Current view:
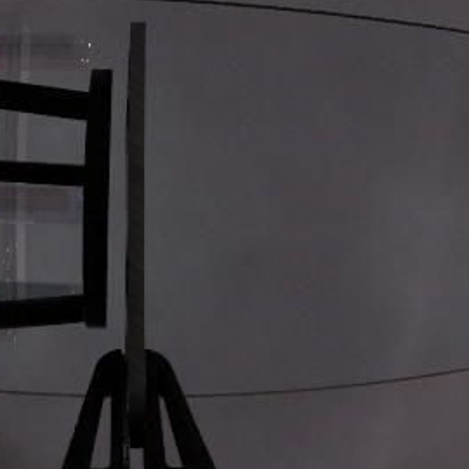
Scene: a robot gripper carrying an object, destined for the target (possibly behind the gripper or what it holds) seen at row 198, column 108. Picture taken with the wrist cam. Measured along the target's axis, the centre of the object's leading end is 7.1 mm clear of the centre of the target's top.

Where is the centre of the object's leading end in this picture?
(126, 239)
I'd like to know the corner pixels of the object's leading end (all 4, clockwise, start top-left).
(130, 21), (129, 448), (125, 367), (125, 120)
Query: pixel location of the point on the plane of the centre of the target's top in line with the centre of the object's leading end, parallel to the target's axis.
(107, 238)
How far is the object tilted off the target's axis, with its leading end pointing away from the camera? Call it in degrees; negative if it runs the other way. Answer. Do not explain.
+1
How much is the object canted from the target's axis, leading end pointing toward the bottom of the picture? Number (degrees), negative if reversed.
+1
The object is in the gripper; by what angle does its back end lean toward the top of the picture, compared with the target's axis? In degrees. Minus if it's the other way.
+1
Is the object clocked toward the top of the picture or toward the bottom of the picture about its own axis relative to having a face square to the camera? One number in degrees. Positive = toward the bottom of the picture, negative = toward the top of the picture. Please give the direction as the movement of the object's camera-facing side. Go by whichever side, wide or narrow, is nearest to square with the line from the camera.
-2
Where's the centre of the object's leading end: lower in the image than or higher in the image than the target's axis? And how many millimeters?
15 mm lower
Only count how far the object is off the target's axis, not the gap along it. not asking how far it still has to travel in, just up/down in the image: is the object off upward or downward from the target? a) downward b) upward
a
